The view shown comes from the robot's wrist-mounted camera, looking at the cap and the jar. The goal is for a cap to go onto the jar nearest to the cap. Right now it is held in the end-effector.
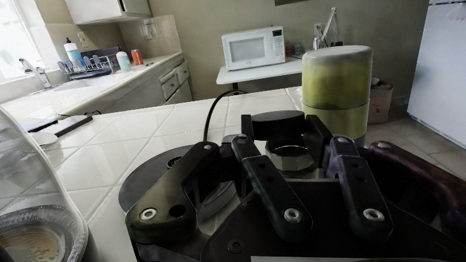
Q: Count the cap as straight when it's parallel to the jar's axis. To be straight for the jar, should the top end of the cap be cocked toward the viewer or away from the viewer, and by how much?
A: Toward the viewer, 13°

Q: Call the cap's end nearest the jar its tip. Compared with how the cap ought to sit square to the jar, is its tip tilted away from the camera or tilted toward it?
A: Toward it

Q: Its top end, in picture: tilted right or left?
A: left

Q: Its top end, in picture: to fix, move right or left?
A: right

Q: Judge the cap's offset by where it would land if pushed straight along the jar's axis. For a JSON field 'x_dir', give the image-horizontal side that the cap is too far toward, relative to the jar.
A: left
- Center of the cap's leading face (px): x=276, y=133
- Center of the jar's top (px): x=289, y=144
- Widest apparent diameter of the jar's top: 51 px
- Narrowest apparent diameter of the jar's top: 24 px
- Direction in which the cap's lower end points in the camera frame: [0.14, 0.97, 0.21]
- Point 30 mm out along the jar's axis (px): x=288, y=108
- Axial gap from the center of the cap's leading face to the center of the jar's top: 9.3 mm
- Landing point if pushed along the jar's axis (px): x=276, y=143
